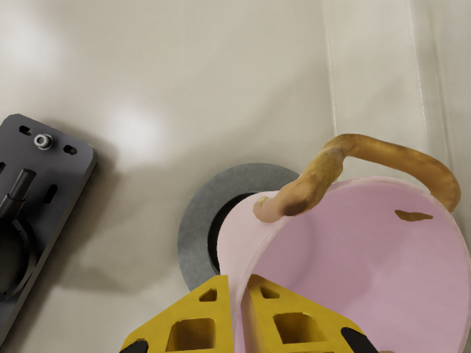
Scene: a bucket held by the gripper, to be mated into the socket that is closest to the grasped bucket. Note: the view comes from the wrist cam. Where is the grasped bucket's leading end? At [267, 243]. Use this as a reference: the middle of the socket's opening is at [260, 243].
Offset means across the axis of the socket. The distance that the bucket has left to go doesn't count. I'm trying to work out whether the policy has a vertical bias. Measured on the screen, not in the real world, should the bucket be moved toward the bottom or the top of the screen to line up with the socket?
Bottom
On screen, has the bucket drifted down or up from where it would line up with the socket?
Up
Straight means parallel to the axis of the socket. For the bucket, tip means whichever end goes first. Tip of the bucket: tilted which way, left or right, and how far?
11° to the left
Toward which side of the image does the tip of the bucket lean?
Left
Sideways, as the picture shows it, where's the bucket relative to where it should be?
Too far right
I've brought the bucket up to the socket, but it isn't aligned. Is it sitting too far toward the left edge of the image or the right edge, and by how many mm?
The right edge, 1.7 mm
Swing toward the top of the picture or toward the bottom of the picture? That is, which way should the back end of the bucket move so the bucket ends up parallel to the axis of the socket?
Up
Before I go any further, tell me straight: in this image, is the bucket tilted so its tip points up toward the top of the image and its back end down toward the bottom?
Yes
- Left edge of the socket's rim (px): [207, 244]
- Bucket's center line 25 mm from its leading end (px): [284, 256]
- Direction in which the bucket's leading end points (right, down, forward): [-0.27, -0.06, 0.96]
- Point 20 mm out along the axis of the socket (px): [265, 247]
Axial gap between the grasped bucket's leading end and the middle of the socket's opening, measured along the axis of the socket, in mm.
Unclear when looking along the axis: about 7 to 28 mm. A look from the side would settle it.
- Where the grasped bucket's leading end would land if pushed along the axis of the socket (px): [262, 239]
